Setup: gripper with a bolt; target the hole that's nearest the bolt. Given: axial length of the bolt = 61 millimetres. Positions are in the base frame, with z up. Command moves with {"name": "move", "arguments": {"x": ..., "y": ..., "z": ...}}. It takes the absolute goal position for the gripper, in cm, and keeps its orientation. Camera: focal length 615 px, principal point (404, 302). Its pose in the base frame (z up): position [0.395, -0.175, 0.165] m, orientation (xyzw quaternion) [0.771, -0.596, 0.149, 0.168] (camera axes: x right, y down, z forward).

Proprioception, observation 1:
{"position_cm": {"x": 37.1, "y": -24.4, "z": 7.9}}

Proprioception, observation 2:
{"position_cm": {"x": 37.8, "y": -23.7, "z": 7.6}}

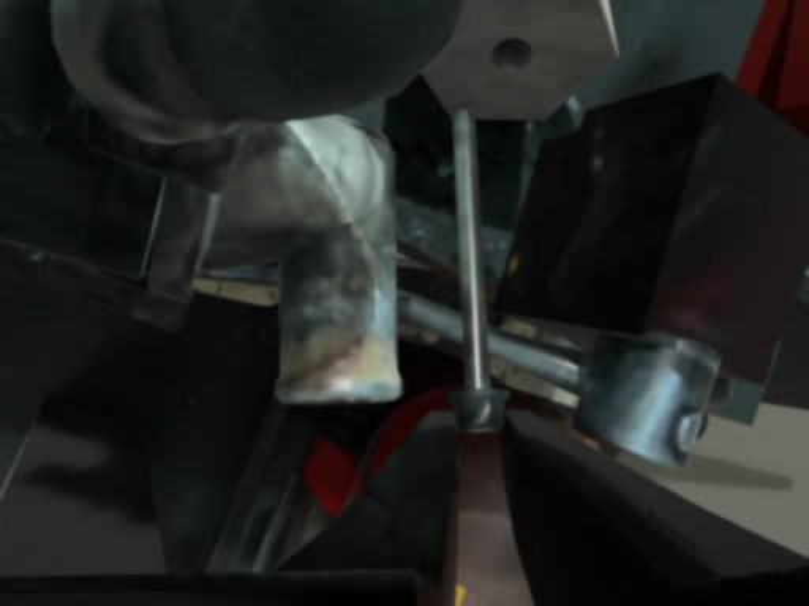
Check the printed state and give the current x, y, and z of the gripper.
{"x": 37.8, "y": -23.7, "z": 7.6}
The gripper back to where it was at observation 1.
{"name": "move", "arguments": {"x": 37.1, "y": -24.4, "z": 7.9}}
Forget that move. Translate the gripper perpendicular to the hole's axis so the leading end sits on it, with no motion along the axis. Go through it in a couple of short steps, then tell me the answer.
Now at {"x": 37.8, "y": -23.7, "z": 7.6}
Move by {"x": 0.1, "y": -1.1, "z": 0.3}
x: 37.8 + 0.1 = 37.9
y: -23.7 - 1.1 = -24.8
z: 7.6 + 0.3 = 7.9
Final answer: {"name": "move", "arguments": {"x": 37.9, "y": -24.8, "z": 7.9}}
